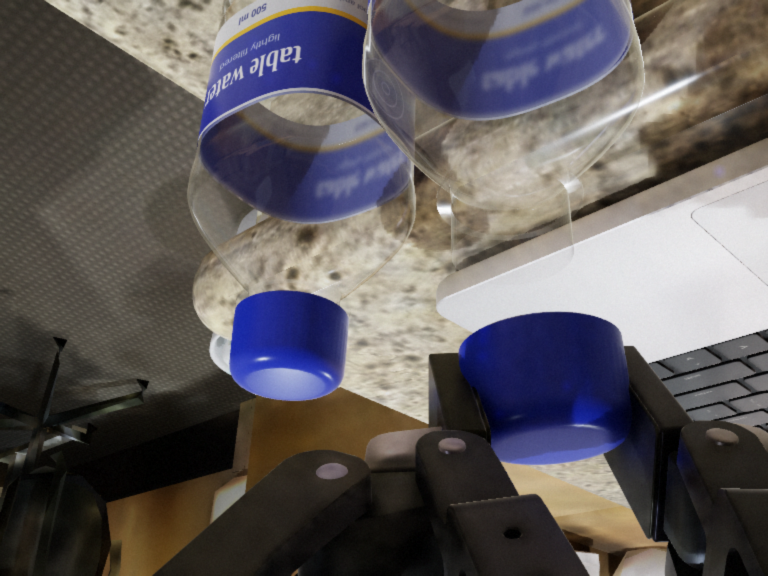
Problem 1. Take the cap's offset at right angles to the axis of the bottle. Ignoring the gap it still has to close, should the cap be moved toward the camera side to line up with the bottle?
No

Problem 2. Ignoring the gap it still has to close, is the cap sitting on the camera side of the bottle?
Yes

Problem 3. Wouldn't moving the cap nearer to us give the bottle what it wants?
No

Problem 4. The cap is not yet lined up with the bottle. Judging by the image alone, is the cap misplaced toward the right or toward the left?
Toward the right

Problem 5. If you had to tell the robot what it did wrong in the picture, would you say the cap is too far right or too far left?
I'd say it's too far right.

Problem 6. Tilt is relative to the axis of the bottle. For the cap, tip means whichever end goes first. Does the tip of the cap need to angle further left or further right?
Further right

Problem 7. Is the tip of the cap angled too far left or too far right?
Too far left

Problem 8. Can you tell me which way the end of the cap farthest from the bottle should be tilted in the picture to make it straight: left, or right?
Left
